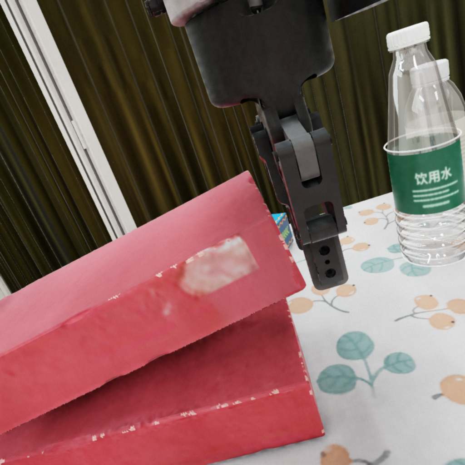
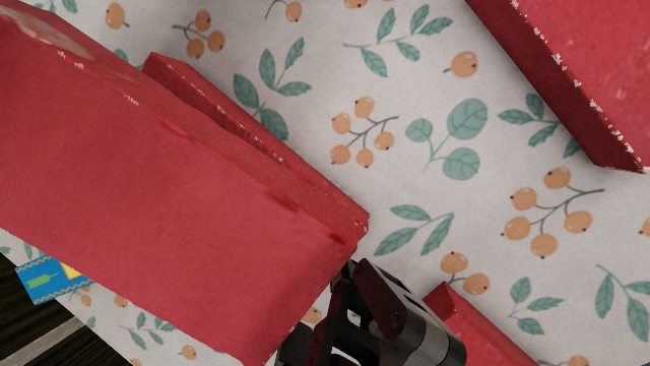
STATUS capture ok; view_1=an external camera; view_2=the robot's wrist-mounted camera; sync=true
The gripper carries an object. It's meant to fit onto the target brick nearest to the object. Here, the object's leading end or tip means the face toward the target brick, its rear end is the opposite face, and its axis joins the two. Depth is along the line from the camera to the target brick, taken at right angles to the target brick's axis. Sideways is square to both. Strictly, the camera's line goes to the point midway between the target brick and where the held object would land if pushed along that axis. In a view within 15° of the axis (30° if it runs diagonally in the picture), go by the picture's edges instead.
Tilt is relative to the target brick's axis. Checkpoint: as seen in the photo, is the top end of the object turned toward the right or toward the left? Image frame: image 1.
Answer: left
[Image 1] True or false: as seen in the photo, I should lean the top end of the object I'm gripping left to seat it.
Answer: False
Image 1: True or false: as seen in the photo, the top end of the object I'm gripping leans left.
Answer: True
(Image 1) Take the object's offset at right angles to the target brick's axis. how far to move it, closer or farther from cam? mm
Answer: farther, 9.6 mm
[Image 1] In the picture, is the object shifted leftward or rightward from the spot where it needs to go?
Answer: It's shifted rightward.
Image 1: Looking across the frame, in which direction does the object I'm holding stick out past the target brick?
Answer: To the right.
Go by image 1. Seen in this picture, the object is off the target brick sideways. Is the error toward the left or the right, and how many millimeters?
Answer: Toward the right, 10.8 mm
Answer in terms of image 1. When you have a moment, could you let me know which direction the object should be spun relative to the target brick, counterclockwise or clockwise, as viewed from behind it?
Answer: Clockwise
